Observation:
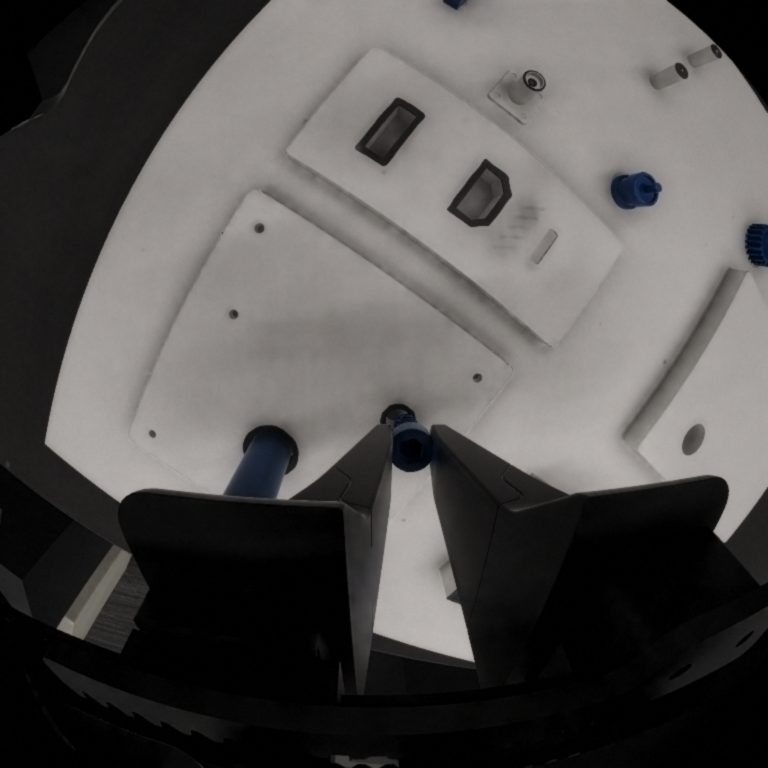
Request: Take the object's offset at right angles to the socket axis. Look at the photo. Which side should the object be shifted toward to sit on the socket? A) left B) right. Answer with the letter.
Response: A
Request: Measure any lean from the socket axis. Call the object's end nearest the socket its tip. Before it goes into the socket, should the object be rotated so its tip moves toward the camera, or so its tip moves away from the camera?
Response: It should be rotated so its tip moves toward the camera.
